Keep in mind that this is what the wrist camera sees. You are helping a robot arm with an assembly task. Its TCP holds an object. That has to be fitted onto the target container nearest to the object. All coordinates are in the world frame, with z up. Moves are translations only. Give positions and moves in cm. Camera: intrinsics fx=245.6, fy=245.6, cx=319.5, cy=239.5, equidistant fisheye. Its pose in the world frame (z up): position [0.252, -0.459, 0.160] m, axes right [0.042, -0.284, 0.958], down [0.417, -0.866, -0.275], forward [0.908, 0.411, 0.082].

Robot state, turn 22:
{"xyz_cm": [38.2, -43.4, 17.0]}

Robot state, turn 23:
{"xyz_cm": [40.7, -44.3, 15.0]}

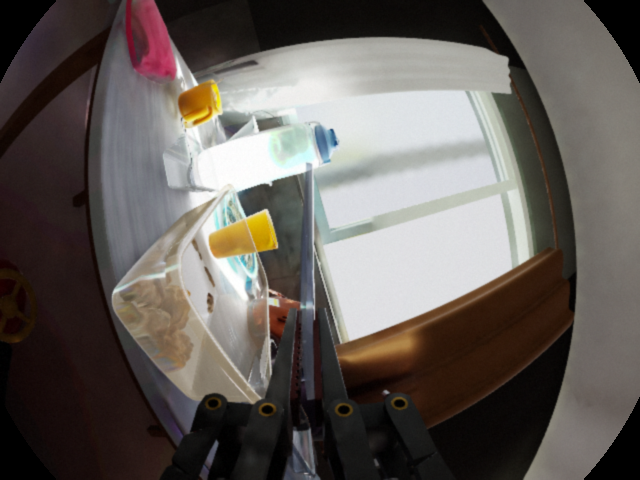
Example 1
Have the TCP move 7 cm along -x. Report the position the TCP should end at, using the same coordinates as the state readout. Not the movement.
[33.7, -44.3, 15.0]
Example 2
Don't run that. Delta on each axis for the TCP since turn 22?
[2.5, -0.9, -2.0]
